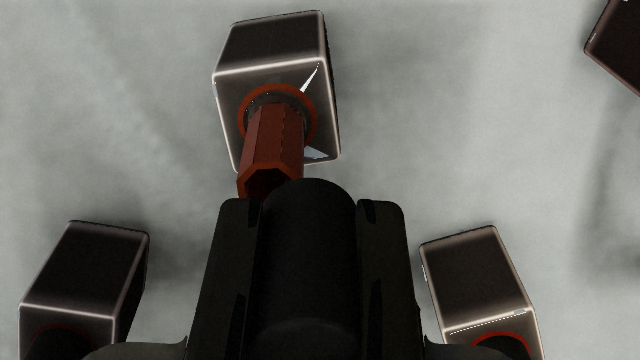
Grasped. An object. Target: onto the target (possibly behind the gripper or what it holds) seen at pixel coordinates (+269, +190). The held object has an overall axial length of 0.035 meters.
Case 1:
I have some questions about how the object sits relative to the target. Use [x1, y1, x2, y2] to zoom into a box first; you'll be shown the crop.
[140, 60, 440, 360]
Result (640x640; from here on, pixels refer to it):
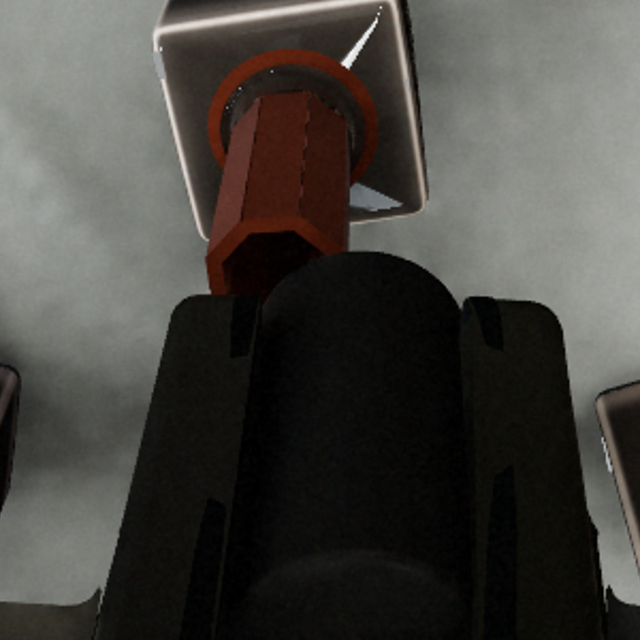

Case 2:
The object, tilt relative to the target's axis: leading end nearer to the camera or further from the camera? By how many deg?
1° nearer

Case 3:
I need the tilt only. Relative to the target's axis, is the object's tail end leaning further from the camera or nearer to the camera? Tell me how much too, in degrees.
1° further

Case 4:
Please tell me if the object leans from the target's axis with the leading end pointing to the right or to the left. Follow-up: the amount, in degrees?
0°

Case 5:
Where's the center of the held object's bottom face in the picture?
(361,340)

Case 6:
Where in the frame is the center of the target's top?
(276,278)

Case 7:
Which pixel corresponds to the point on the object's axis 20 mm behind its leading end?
(359,501)

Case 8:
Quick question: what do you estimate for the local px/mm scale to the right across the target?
11.6

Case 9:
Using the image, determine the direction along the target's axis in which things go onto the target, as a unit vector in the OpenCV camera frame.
[-0.02, -0.48, 0.88]

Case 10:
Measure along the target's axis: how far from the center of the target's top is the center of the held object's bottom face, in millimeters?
10.1 mm

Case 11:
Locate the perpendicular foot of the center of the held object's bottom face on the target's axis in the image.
(270,340)

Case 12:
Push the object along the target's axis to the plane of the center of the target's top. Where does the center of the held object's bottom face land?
(361,278)

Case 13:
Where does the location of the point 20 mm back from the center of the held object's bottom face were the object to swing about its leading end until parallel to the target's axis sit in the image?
(361,498)
